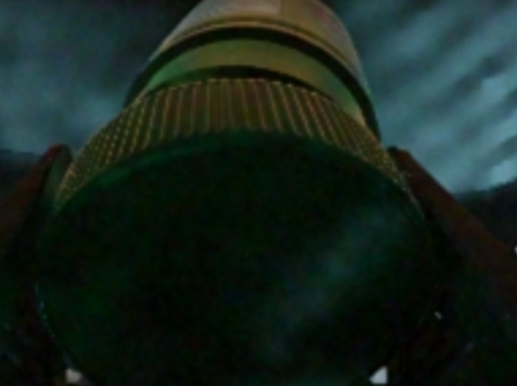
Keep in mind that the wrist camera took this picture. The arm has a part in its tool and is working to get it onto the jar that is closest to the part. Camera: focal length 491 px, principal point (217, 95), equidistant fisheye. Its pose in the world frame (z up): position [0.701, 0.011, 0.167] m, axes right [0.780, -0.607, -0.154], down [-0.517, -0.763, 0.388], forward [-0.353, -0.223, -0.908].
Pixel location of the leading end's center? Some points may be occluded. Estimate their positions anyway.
(231, 245)
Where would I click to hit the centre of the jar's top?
(238, 197)
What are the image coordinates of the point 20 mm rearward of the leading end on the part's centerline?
(237, 321)
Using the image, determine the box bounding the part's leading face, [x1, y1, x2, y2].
[57, 78, 401, 354]
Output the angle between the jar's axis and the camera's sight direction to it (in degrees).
35.5°
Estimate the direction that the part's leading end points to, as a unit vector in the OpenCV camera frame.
[-0.02, -0.36, 0.93]
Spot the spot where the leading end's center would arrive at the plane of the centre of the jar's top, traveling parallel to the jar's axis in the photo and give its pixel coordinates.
(241, 200)
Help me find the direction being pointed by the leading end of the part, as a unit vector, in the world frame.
[-0.16, 0.08, -0.98]
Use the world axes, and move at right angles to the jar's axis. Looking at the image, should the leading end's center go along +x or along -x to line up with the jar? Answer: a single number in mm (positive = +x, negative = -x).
+0.1
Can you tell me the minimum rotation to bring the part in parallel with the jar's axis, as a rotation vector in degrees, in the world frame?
[-4, -9, 0]
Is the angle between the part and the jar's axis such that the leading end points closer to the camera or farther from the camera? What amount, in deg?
Farther, 3.7°
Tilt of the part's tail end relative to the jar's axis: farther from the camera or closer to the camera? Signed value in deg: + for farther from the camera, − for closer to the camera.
-3.7
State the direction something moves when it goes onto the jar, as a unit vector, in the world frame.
[0.00, 0.00, -1.00]
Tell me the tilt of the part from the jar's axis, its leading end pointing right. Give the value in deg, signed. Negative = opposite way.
-9.6
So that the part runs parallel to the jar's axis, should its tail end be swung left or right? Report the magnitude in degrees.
Left, 9.6°
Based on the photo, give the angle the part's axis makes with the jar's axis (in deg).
10.3°
